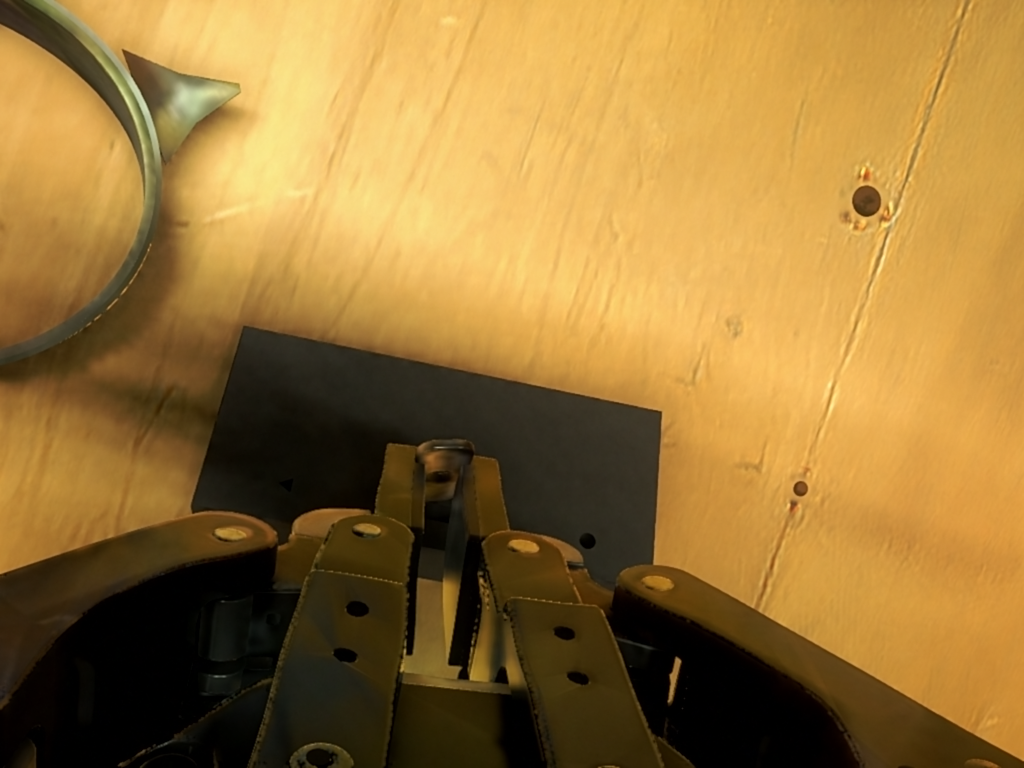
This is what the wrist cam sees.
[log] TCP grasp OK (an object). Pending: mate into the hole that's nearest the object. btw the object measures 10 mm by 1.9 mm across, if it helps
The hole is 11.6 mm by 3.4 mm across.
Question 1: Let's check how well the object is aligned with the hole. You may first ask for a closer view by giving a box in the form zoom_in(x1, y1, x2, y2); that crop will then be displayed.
zoom_in(330, 410, 500, 580)
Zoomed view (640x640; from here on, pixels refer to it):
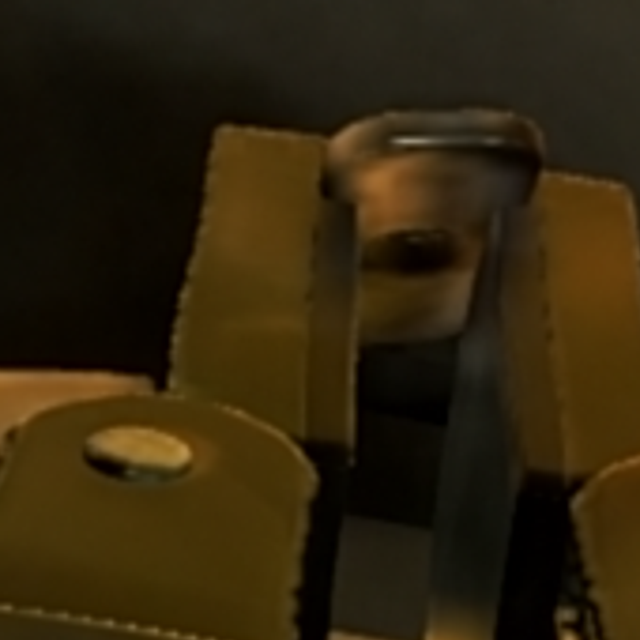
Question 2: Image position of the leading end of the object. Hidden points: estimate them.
(380,328)
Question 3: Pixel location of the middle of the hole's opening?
(414,388)
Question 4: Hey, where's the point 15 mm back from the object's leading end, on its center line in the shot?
(417,217)
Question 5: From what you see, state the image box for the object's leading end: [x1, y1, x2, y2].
[295, 308, 464, 349]
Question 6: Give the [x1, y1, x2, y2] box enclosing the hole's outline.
[300, 337, 527, 439]
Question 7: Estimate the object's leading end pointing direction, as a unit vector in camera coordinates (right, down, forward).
[-0.19, 0.45, 0.87]
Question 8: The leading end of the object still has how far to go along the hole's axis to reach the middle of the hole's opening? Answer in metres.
0.0067 m
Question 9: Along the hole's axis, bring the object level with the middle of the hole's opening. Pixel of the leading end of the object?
(364,372)
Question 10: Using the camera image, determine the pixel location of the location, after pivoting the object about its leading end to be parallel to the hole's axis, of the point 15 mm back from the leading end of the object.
(420,218)
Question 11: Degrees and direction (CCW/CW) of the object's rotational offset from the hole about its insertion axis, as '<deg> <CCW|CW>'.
13 CCW
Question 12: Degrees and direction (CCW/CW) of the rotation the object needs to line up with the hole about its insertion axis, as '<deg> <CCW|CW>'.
13 CW
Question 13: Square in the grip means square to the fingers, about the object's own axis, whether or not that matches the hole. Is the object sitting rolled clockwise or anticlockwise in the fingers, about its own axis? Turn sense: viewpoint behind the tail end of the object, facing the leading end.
Anticlockwise
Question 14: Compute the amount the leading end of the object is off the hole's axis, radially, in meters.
0.0028 m
